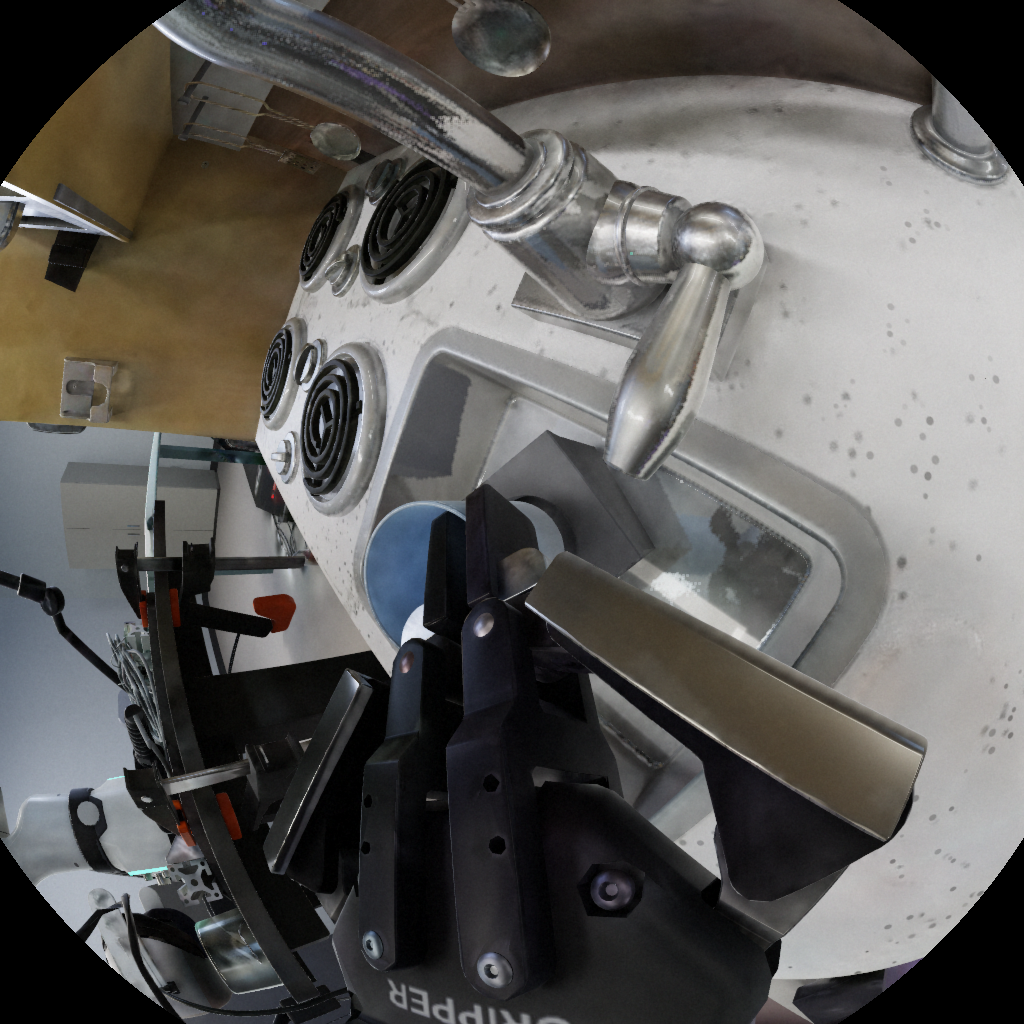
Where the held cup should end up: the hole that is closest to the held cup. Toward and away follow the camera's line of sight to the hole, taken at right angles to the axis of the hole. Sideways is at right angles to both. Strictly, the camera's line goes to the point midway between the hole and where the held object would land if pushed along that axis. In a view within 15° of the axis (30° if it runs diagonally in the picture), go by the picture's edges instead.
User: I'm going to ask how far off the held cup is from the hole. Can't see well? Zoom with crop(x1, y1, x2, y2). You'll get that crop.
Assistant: crop(420, 460, 620, 660)
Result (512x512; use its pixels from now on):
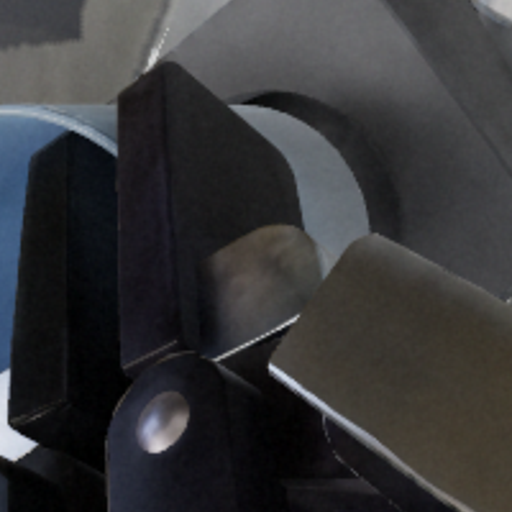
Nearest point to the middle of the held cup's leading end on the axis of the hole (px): (243, 234)
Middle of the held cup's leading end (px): (248, 233)
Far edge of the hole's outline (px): (158, 271)

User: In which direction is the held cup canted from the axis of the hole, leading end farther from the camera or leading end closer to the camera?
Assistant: Closer

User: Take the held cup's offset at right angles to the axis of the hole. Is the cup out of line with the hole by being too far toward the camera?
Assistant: Yes

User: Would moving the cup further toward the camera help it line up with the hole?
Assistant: No
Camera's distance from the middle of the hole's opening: 18.7 cm
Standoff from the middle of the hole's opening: 14 mm
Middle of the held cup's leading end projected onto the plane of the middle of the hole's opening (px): (273, 222)
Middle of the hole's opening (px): (269, 223)
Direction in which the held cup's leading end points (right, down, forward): [0.40, -0.08, 0.92]
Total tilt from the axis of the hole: 4°
